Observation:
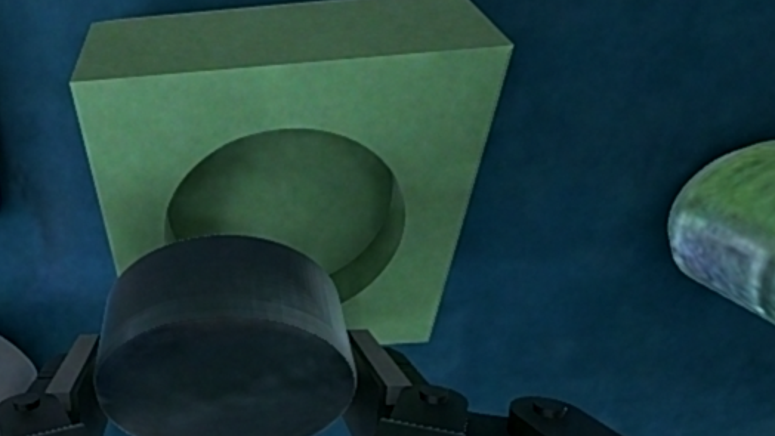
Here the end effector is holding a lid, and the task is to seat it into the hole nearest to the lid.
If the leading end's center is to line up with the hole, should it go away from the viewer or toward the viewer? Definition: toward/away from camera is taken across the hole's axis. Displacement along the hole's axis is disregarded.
Toward

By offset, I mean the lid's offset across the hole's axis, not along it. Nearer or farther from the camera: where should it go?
nearer

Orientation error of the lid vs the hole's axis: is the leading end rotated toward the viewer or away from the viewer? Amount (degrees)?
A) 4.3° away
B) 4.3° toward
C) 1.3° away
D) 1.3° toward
B

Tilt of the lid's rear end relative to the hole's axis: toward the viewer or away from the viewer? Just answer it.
Away
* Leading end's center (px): (222, 319)
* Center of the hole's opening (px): (283, 237)
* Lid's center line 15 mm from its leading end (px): (224, 366)
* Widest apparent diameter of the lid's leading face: 234 px
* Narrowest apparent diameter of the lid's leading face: 148 px
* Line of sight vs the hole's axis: 39.0°
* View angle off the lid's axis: 50.8°
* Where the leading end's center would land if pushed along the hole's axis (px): (220, 261)
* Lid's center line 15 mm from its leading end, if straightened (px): (224, 363)
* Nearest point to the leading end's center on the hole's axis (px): (292, 295)
